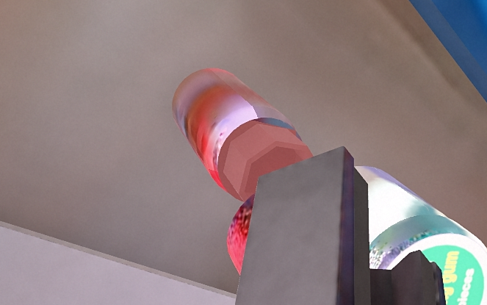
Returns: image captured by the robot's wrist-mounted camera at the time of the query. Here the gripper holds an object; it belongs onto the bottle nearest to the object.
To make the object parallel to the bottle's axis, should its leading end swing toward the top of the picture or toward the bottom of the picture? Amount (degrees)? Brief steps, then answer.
Leading end at (283, 227)
10 mm back along its center line: (299, 251)
If it were straight, that would be at (297, 244)
The difference has a component of 7.9 px toward the bottom of the picture
At about 3.9 px/mm, that's 7.9 / 3.9 = 2.0 mm
Its rear end leans asin(2.0 / 10) = 12° that way, so its leading end points toward the top of the picture
Final answer: down, 12 degrees

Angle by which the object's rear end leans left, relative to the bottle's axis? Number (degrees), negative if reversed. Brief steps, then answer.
Leading end at (283, 227)
10 mm back along its center line: (299, 251)
If it were straight, that would be at (297, 244)
The difference has a component of 2.8 px right
At about 4.15 px/mm, that's 2.8 / 4.15 = 0.7 mm
Its rear end leans asin(0.7 / 10) = 4° that way, so its leading end points left
Final answer: -4

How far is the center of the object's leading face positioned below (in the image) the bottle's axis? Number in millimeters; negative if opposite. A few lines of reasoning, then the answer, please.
Leading end at (283, 227), bottle at (281, 182)
Gap along the axis ≈ 18.5 mm
Pushed straight on, it lands at (261, 200)
Its miss has a component of 15.0 px toward the bottom of the picture
Scale that way ≈ 3.47 px/mm
Offset = 15.0 / 3.47 = 4.3 mm
Final answer: +4.3

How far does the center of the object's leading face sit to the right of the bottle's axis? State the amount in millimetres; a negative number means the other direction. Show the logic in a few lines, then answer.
Leading end at (283, 227), bottle at (281, 182)
Gap along the axis ≈ 18.5 mm
Pushed straight on, it lands at (261, 200)
Its miss has a component of 20.6 px left
Scale that way ≈ 3.62 px/mm
Offset = 20.6 / 3.62 = 5.7 mm
Final answer: -5.7
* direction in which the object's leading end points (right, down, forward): [-0.45, -0.45, 0.77]
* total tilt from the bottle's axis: 12 degrees
